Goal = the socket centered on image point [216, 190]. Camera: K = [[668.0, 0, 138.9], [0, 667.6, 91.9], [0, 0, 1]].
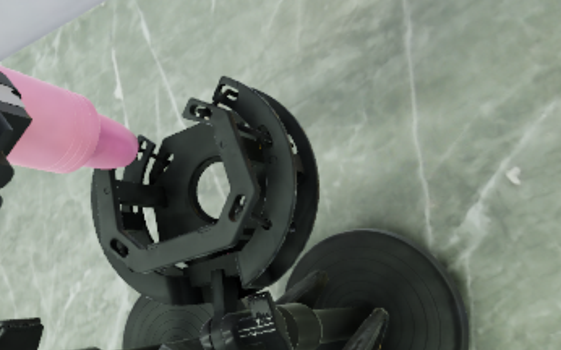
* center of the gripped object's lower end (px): [124, 149]
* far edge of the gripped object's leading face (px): [110, 145]
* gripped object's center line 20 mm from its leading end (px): [94, 140]
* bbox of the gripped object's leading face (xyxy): [109, 130, 140, 167]
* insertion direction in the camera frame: [0.59, 0.22, 0.78]
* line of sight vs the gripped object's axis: 39.1°
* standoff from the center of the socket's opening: 53.5 mm
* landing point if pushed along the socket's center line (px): [189, 165]
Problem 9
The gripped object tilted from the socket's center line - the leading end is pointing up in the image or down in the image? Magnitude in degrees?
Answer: 0.7° down
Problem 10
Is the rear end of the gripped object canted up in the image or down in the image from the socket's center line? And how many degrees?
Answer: 0.7° up
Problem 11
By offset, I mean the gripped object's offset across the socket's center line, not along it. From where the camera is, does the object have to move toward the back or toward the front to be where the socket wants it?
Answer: front
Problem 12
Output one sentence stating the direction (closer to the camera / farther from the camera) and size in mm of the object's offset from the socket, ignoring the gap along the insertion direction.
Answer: The object is 17.9 mm farther from the camera.
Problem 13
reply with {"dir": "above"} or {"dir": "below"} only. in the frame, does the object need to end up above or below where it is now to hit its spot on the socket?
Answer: {"dir": "below"}
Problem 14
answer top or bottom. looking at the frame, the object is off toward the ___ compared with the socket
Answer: top
